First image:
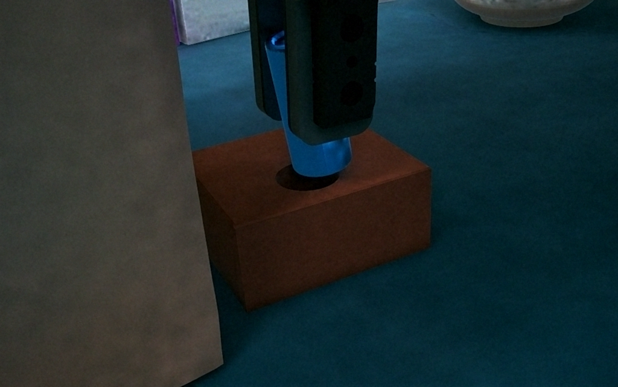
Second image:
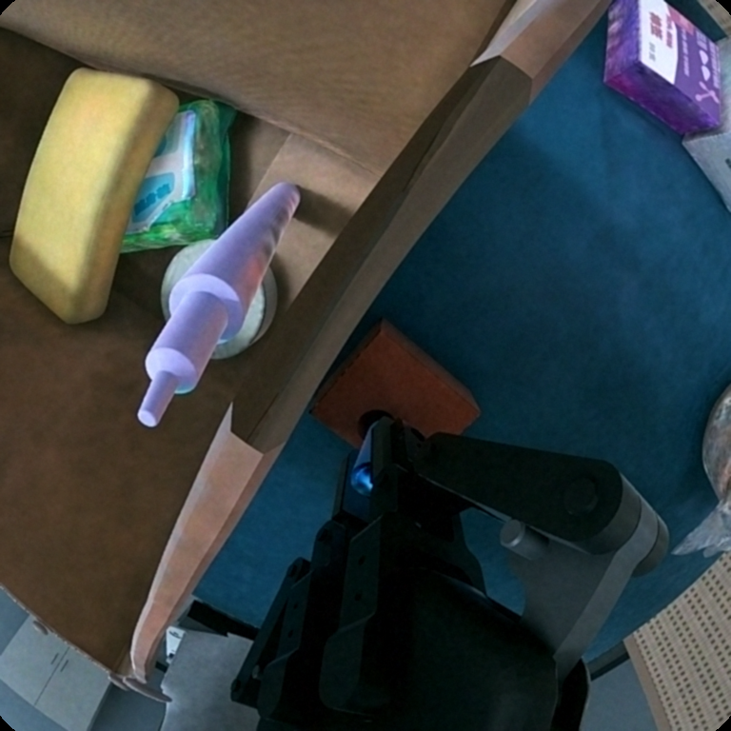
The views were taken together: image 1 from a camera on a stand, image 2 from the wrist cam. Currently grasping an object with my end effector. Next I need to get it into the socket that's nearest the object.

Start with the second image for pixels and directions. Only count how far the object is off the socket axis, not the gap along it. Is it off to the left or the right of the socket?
right
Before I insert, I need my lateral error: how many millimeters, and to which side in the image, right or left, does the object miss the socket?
4.7 mm, right
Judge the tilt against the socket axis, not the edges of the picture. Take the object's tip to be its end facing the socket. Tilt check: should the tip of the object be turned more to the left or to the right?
left
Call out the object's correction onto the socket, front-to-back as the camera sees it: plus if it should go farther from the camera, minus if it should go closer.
-2.8 mm
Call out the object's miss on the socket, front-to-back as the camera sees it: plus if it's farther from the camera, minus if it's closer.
+2.8 mm
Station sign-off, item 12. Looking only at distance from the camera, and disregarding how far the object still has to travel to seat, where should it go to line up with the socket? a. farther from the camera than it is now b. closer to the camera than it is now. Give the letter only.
b
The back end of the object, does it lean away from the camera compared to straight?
No
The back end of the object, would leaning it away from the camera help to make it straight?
Yes
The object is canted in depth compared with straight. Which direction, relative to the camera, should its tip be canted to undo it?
Toward the camera
